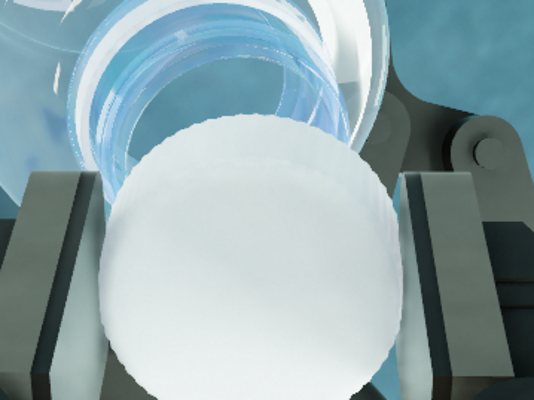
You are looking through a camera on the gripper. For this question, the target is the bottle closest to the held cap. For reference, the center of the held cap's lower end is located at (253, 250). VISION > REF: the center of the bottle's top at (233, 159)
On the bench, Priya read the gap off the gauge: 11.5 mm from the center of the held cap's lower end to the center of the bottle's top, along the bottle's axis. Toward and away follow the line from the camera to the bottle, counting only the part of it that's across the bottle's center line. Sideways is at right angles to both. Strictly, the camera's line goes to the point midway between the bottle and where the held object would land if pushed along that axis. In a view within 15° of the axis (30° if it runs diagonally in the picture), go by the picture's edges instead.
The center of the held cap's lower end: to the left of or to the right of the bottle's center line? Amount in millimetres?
2.8 mm left

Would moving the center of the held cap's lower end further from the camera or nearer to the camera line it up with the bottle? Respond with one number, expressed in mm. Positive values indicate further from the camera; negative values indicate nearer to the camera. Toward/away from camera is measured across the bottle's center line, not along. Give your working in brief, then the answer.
Leading end at (253, 250), bottle at (233, 159)
Gap along the axis ≈ 11.5 mm
Pushed straight on, it lands at (229, 205)
Its miss has a component of 38.0 px further from the camera
Scale that way ≈ 7.89 px/mm
Offset = 38.0 / 7.89 = 4.8 mm
Answer: -4.8

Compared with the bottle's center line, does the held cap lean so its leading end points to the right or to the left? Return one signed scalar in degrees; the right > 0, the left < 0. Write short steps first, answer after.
Leading end at (253, 250)
10 mm back along its center line: (250, 294)
If it were straight, that would be at (276, 293)
The difference has a component of 22.9 px to the left
At about 9.85 px/mm, that's 22.9 / 9.85 = 2.3 mm
Its tail end leans asin(2.3 / 10) = 13° that way, so its leading end points to the right
Answer: 13

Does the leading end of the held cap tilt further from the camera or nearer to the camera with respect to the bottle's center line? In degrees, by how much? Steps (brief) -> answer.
Leading end at (253, 250)
10 mm back along its center line: (250, 294)
If it were straight, that would be at (276, 293)
The difference has a component of 10.1 px nearer to the camera
At about 8.43 px/mm, that's 10.1 / 8.43 = 1.2 mm
Its tail end leans asin(1.2 / 10) = 7° that way, so its leading end points further from the camera
Answer: 7° further

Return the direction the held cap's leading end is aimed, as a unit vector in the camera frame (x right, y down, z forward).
[0.04, -0.41, 0.91]

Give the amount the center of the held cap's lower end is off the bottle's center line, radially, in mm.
5.6
